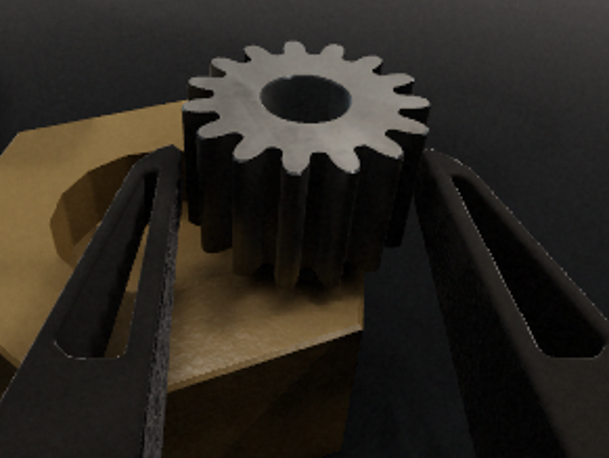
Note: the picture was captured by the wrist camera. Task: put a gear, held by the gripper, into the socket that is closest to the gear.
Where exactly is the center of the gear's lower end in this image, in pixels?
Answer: (296, 210)
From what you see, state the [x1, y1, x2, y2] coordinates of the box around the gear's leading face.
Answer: [189, 147, 403, 289]
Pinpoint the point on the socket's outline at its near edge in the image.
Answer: (153, 292)
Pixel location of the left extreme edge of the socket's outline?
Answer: (51, 214)
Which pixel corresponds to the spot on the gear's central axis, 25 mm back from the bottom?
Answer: (305, 99)
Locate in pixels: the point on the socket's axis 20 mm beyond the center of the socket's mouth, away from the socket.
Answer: (151, 130)
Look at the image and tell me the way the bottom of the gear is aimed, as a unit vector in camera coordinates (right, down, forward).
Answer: [-0.02, 0.75, 0.66]
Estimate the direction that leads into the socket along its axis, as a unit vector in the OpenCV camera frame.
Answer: [0.00, 0.76, 0.65]
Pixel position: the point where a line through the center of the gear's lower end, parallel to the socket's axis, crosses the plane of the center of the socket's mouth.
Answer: (295, 228)
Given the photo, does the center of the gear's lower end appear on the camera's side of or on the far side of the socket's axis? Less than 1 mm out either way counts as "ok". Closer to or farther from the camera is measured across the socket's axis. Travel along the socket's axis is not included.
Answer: Camera's side
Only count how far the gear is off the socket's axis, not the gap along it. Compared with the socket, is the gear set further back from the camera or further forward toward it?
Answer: Further forward
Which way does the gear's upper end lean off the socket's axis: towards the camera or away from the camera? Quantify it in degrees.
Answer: Towards, 1°
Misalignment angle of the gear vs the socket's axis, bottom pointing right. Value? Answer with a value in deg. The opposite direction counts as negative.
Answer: -1
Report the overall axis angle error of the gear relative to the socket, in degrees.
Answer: 1°
